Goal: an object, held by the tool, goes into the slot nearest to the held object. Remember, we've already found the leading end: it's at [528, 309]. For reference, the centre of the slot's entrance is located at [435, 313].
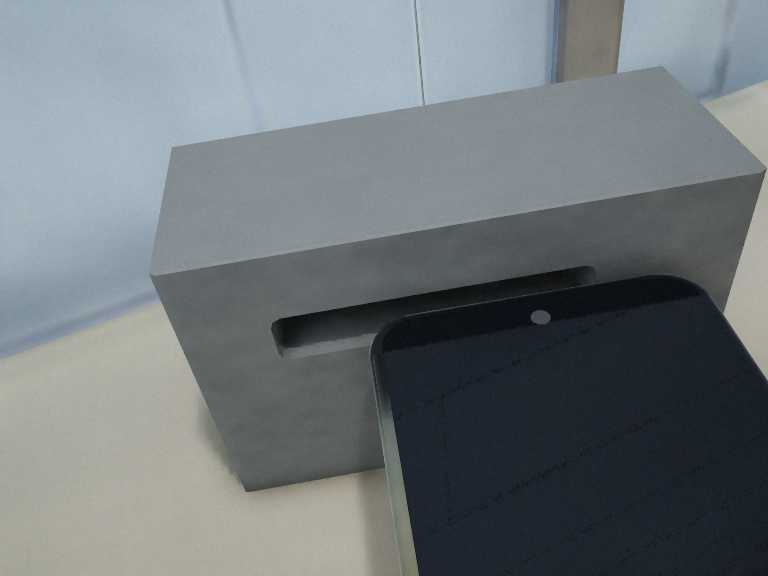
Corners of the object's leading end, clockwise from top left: [384, 315], [673, 267], [664, 304], [389, 350]
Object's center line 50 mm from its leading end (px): [602, 501]
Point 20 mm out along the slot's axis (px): [452, 375]
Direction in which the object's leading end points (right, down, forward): [-0.12, -0.68, 0.72]
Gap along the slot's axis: 4 mm
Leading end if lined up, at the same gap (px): [438, 325]
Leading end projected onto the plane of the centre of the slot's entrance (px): [523, 298]
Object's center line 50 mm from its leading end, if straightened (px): [606, 495]
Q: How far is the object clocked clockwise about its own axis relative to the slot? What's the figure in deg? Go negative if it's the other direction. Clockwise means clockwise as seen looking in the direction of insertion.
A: 0
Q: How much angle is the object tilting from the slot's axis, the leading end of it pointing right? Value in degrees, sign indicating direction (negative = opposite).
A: 1
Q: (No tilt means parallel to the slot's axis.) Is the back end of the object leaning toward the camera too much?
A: No
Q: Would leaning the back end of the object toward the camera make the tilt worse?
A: No
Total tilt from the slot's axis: 2 deg
